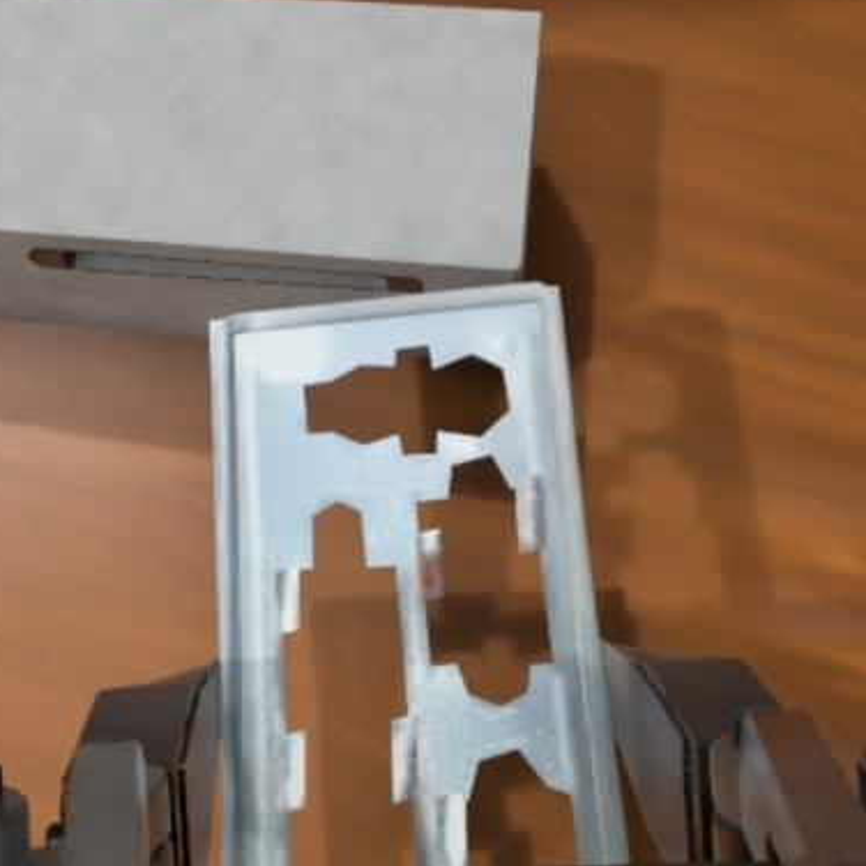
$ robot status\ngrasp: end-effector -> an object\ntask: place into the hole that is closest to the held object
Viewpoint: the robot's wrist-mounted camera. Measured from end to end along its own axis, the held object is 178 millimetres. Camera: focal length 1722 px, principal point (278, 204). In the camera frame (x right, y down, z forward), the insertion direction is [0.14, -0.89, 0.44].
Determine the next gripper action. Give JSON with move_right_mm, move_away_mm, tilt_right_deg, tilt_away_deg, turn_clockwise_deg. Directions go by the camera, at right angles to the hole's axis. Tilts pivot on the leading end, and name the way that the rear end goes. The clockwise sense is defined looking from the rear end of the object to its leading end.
{"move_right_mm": -24.7, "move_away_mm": 23.2, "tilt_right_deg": -10, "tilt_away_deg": 3, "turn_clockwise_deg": 0}
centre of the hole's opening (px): (221, 269)
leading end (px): (382, 295)
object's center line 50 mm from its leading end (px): (408, 641)
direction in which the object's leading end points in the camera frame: [-0.04, -0.88, 0.48]
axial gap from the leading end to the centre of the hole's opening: 10.6 mm
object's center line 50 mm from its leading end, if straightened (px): (340, 642)
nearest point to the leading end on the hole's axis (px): (210, 331)
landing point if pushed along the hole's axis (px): (389, 230)
